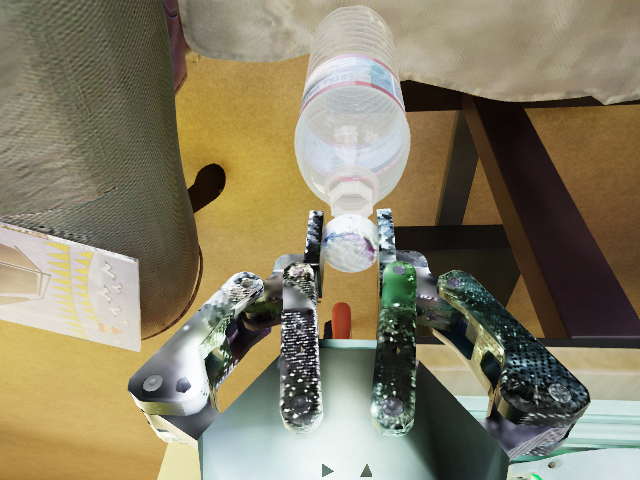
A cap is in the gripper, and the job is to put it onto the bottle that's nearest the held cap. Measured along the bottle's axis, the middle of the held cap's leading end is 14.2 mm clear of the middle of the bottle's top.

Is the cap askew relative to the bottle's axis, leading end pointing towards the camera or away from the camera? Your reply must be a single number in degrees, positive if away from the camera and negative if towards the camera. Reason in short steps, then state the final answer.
Leading end at x=350, y=237
10 mm back along its center line: x=350, y=251
If it were straight, that would be at x=350, y=253
The difference has a component of 2.5 px towards the camera
At about 1.47 px/mm, that's 2.5 / 1.47 = 1.7 mm
Its back end leans asin(1.7 / 10) = 10° that way, so its leading end points away from the camera
Final answer: +10

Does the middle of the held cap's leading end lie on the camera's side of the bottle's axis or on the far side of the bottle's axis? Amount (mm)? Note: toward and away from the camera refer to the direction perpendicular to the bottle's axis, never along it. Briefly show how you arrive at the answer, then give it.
Leading end at x=350, y=237, bottle at x=351, y=207
Gap along the axis ≈ 14.2 mm
Pushed straight on, it lands at x=351, y=216
Its miss has a component of 9.1 px away from the camera
Scale that way ≈ 1.51 px/mm
Offset = 9.1 / 1.51 = 6.0 mm
Final answer: far side, 6.0 mm

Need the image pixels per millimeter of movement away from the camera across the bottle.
1.5

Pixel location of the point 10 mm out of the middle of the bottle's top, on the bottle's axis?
x=351, y=222

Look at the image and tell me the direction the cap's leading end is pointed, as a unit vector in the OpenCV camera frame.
[0.07, -0.60, 0.79]

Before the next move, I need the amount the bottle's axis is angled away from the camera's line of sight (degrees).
42°
